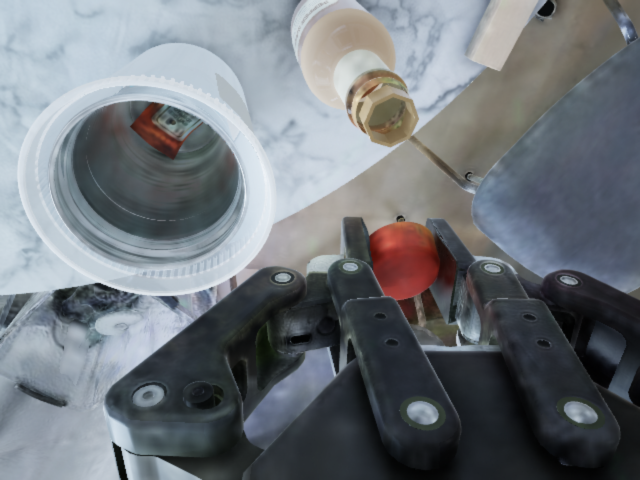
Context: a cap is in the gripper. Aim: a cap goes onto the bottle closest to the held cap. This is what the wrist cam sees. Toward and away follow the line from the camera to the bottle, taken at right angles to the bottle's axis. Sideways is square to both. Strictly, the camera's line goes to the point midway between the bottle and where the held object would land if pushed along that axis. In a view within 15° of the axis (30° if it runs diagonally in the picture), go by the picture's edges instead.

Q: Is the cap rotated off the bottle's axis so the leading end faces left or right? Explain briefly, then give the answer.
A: Leading end at [397, 249]
10 mm back along its center line: [402, 268]
If it were straight, that would be at [405, 267]
The difference has a component of 3.4 px left
At about 3.05 px/mm, that's 3.4 / 3.05 = 1.1 mm
Its back end leans asin(1.1 / 10) = 6° that way, so its leading end points right
So: Right

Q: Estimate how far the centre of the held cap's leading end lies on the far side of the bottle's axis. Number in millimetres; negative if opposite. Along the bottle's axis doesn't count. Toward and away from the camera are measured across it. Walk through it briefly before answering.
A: Leading end at [397, 249], bottle at [391, 121]
Gap along the axis ≈ 38.4 mm
Pushed straight on, it lands at [372, 195]
Its miss has a component of 53.8 px to the far side
Scale that way ≈ 2.21 px/mm
Offset = 53.8 / 2.21 = 24.3 mm
So: 24.3
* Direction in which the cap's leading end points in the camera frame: [-0.05, -0.62, 0.78]
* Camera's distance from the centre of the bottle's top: 18.4 cm
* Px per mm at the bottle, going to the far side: 2.4
